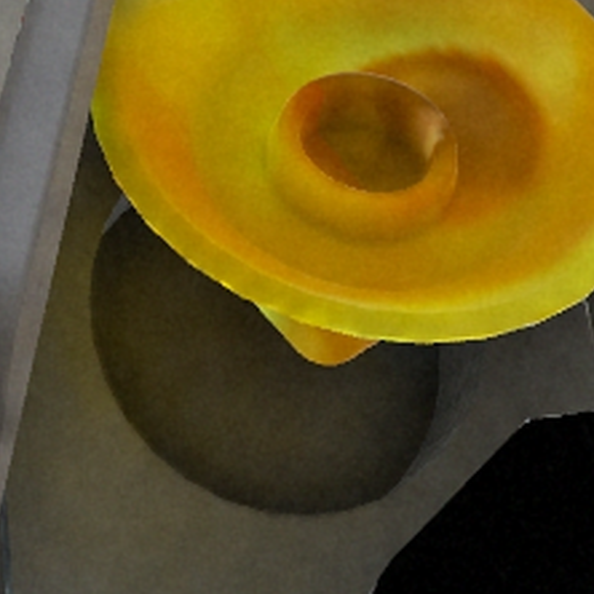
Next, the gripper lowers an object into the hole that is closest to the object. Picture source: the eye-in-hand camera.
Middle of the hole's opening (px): [295, 306]
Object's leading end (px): [331, 257]
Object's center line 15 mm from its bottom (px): [376, 114]
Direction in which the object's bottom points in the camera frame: [-0.22, 0.71, 0.67]
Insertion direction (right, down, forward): [-0.32, 0.45, 0.83]
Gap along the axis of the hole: 4.7 mm
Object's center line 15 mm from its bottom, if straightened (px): [400, 179]
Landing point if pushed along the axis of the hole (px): [313, 278]
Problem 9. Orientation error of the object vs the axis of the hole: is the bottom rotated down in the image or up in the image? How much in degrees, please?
Down, 18°
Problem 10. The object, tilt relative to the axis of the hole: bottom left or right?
Right
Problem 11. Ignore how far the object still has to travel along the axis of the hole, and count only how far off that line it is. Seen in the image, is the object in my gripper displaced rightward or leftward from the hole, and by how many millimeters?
Rightward, 1.3 mm
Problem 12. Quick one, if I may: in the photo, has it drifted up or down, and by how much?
Up, 2.2 mm
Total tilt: 19°
